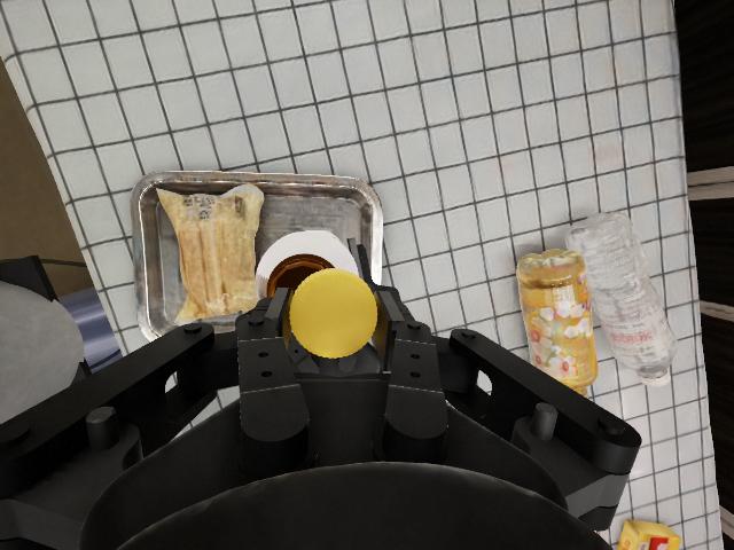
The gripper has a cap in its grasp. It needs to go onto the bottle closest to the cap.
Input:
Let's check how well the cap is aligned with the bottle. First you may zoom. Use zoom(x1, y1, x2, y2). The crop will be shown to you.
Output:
zoom(200, 200, 440, 440)
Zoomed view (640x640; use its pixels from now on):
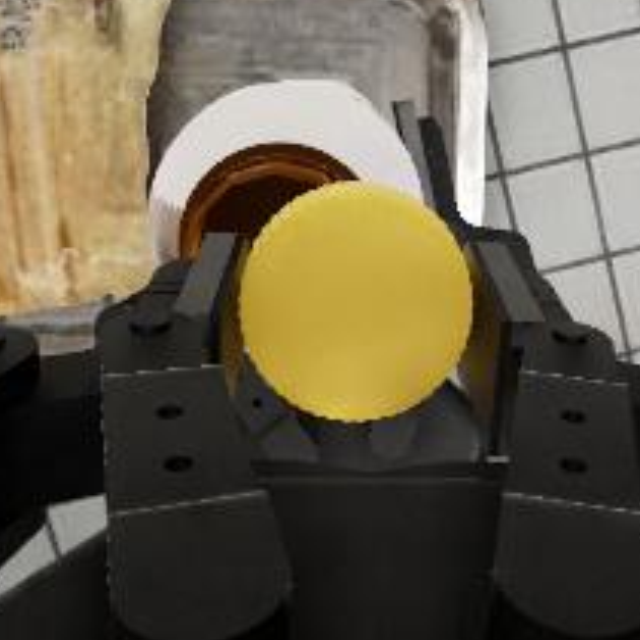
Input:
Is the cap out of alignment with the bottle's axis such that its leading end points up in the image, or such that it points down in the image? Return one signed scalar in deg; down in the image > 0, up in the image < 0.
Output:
0
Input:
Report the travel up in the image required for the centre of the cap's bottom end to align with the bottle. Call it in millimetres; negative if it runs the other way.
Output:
4.5
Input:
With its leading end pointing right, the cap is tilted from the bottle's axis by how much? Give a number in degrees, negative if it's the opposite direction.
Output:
0
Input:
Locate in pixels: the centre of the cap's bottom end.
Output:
(356, 291)
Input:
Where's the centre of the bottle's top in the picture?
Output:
(276, 258)
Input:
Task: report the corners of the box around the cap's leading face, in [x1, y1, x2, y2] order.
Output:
[243, 180, 466, 399]
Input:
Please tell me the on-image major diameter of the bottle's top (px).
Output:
187
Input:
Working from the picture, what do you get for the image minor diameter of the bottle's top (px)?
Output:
178
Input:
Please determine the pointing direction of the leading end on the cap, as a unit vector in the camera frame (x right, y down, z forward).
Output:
[-0.12, -0.14, 0.98]
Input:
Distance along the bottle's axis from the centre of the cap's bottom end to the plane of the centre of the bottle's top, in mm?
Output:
Can't tell exactly when looking along the axis: probably 0 to 15 mm. A look from the side would help.
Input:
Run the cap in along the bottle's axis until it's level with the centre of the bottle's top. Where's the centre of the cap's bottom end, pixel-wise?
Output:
(355, 280)
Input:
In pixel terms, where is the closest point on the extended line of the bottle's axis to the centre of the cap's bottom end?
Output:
(272, 268)
